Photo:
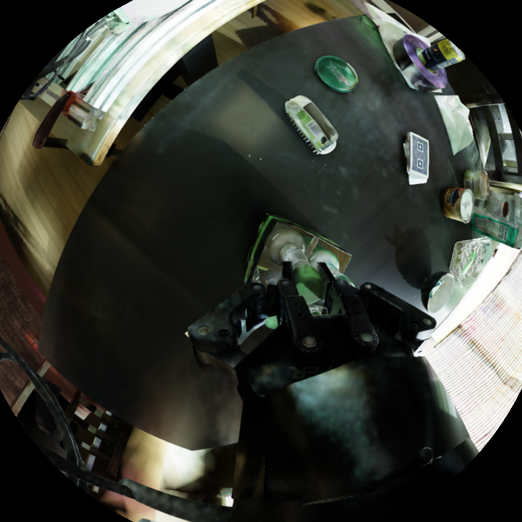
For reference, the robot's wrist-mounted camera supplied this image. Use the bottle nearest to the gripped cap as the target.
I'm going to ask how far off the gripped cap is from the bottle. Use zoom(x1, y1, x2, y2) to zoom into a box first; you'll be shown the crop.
zoom(240, 220, 340, 320)
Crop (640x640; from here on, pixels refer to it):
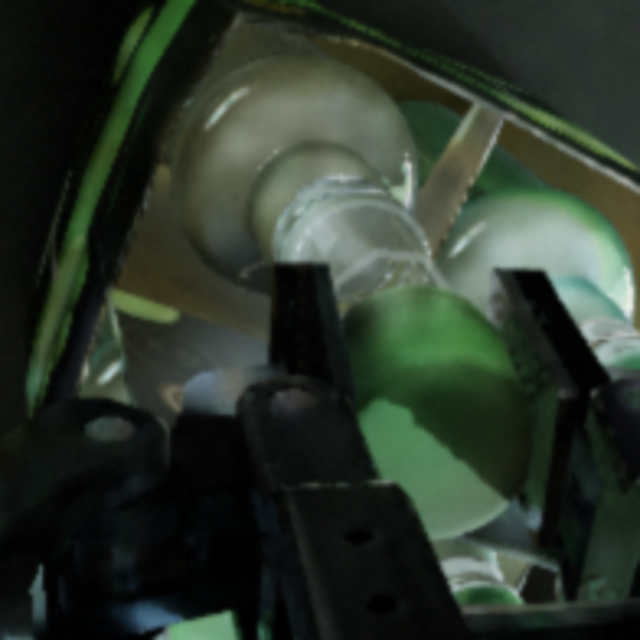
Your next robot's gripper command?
Tilt the gripped cap's tail end 8° right, pivoting on its leading end. Move the gripped cap 2 mm right. Then push it straight on.
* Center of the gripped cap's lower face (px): (410, 370)
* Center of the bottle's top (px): (388, 313)
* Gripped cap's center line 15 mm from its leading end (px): (427, 424)
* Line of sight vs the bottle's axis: 28°
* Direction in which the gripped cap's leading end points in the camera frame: [0.05, -0.37, 0.93]
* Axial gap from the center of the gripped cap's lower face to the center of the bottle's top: 18 mm
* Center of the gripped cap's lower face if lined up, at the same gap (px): (423, 365)
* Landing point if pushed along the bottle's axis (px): (375, 317)
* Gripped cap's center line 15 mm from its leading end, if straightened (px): (443, 421)
